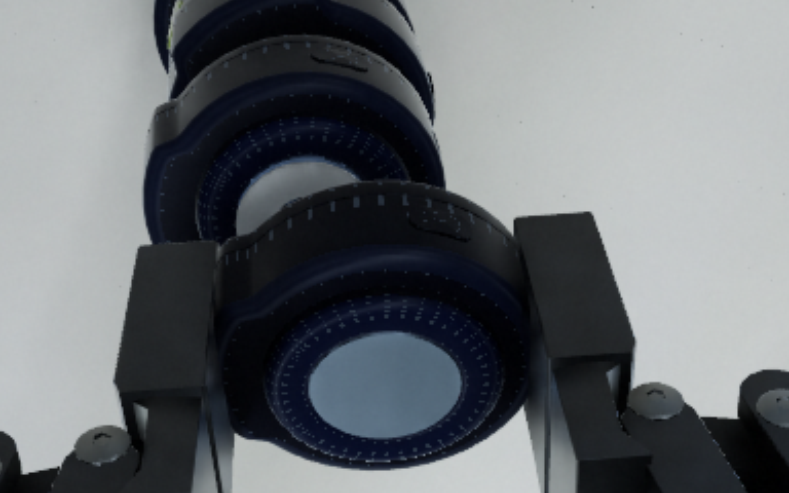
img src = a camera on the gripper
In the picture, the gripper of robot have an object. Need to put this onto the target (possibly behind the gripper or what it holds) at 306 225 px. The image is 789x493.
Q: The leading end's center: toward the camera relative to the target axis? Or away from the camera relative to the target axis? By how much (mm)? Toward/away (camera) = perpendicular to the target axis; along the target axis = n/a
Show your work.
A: Leading end at (368, 296), target at (306, 225)
Gap along the axis ≈ 10.0 mm
Pushed straight on, it lands at (359, 240)
Its miss has a component of 21.9 px away from the camera
Scale that way ≈ 8.39 px/mm
Offset = 21.9 / 8.39 = 2.6 mm
Answer: 2.6 mm away
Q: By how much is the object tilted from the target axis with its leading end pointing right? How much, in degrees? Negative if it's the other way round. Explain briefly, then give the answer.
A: Leading end at (368, 296)
10 mm back along its center line: (374, 371)
If it were straight, that would be at (379, 358)
The difference has a component of 6.6 px left
At about 10.99 px/mm, that's 6.6 / 10.99 = 0.6 mm
Its back end leans asin(0.6 / 10) = 3° that way, so its leading end points right
Answer: 3
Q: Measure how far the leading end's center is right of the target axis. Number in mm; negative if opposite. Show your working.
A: Leading end at (368, 296), target at (306, 225)
Gap along the axis ≈ 10.0 mm
Pushed straight on, it lands at (359, 240)
Its miss has a component of 49.7 px right
Scale that way ≈ 9.93 px/mm
Offset = 49.7 / 9.93 = 5.0 mm
Answer: 5.0
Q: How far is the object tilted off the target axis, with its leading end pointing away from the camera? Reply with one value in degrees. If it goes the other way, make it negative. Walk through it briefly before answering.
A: Leading end at (368, 296)
10 mm back along its center line: (374, 371)
If it were straight, that would be at (379, 358)
The difference has a component of 13.3 px away from the camera
At about 8.71 px/mm, that's 13.3 / 8.71 = 1.5 mm
Its back end leans asin(1.5 / 10) = 9° that way, so its leading end points toward the camera
Answer: -9
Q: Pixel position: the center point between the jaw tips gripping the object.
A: (371, 320)
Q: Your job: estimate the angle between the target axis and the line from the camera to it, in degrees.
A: 32
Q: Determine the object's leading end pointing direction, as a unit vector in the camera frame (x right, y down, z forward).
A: [-0.07, -0.70, 0.71]
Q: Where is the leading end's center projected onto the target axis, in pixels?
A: (313, 281)
